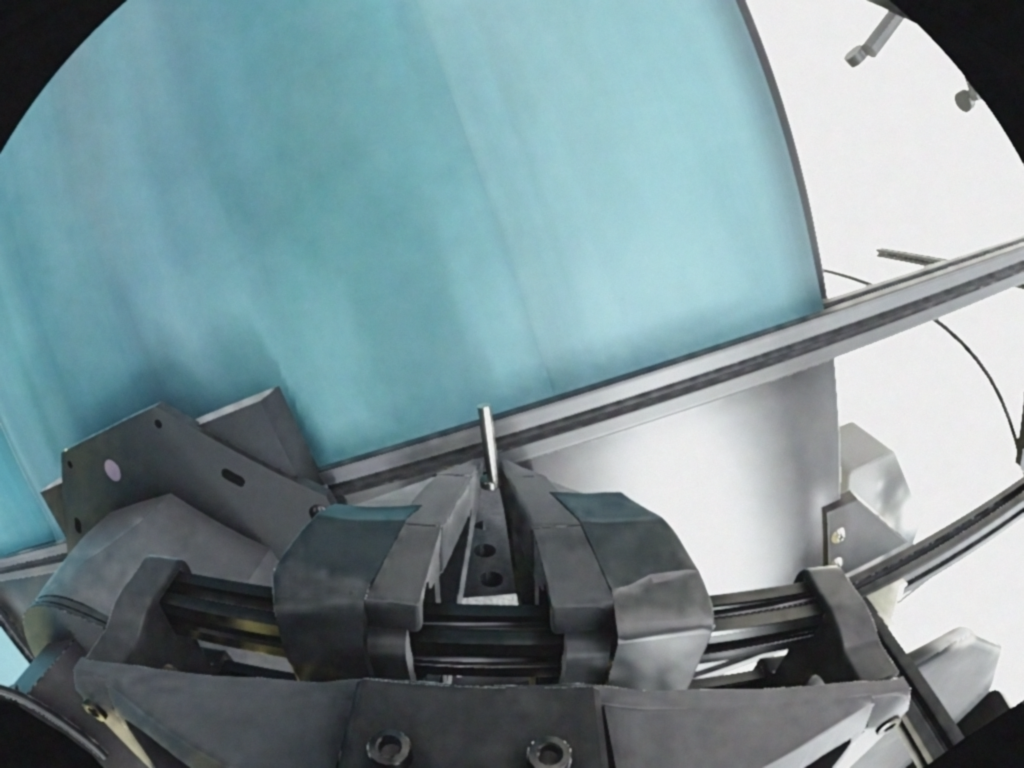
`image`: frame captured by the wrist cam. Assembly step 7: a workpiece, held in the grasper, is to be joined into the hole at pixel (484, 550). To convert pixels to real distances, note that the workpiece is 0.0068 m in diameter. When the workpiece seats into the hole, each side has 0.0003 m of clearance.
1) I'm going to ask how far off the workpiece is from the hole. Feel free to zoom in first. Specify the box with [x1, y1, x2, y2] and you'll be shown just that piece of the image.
[390, 370, 600, 580]
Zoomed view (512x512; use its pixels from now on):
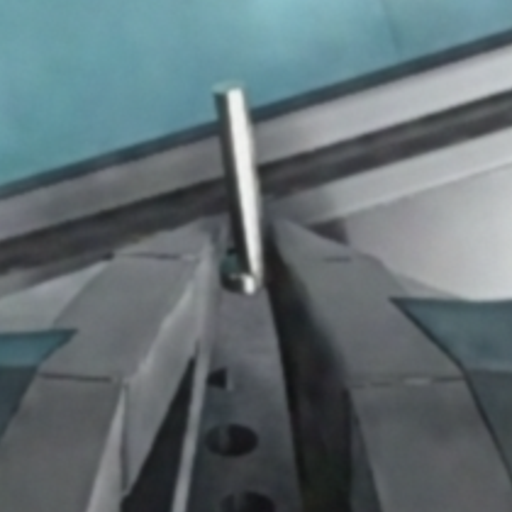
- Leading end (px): [246, 281]
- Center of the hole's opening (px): [231, 440]
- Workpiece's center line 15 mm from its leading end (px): [232, 181]
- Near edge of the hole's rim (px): [230, 456]
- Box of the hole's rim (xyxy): [203, 424, 258, 456]
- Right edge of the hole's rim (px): [258, 440]
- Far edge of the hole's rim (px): [231, 424]
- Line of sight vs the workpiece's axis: 59°
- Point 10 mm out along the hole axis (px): [232, 380]
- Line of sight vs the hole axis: 52°
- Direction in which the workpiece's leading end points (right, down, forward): [0.10, 0.94, 0.33]
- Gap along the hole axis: 22 mm
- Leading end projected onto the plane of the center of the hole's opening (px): [243, 412]
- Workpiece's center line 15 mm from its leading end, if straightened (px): [248, 180]
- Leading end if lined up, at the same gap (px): [233, 306]

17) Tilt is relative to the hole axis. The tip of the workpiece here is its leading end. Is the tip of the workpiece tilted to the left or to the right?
The tip is tilted to the right.

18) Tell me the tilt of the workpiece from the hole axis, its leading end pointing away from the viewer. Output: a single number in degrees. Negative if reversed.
1

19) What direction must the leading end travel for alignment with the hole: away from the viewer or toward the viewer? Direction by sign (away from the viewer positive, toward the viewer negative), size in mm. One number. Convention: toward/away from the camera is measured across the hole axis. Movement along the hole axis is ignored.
-6

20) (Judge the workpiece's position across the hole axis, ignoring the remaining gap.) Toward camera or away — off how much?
6 mm away from the camera.

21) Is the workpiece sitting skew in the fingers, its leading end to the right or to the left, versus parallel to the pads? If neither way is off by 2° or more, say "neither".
Right
